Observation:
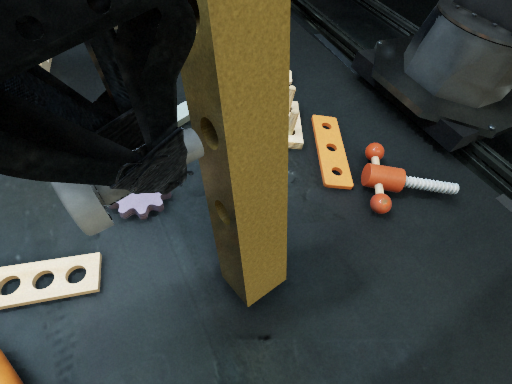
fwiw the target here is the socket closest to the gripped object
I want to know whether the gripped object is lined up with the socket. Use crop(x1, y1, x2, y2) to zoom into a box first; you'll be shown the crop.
crop(60, 60, 250, 250)
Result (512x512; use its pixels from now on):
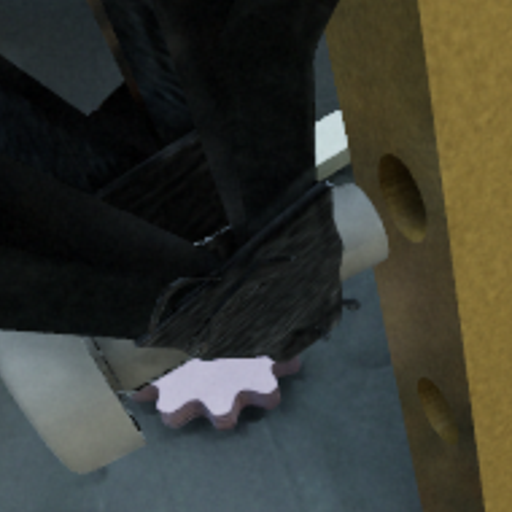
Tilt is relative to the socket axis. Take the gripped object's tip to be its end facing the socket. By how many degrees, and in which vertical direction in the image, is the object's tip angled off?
3° up
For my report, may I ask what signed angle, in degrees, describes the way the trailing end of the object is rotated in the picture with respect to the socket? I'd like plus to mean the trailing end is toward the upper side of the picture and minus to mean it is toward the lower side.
-3°
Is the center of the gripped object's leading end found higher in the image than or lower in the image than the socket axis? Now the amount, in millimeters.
Lower, 1.6 mm
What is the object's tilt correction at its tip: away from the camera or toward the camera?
The tip needs 2° away from the camera.
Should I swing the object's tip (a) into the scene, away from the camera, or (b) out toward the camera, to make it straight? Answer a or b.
a
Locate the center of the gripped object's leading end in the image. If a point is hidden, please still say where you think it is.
(367, 221)
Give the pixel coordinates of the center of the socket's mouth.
(402, 198)
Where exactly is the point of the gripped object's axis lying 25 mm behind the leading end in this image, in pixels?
(226, 285)
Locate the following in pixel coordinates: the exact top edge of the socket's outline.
(384, 154)
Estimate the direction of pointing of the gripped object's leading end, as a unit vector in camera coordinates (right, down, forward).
[0.79, -0.46, 0.40]
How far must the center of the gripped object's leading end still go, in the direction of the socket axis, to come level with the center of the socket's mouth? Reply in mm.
8.0 mm
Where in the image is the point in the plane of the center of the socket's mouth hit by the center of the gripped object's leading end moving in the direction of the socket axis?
(408, 206)
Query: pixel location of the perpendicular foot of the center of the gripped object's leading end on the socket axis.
(360, 213)
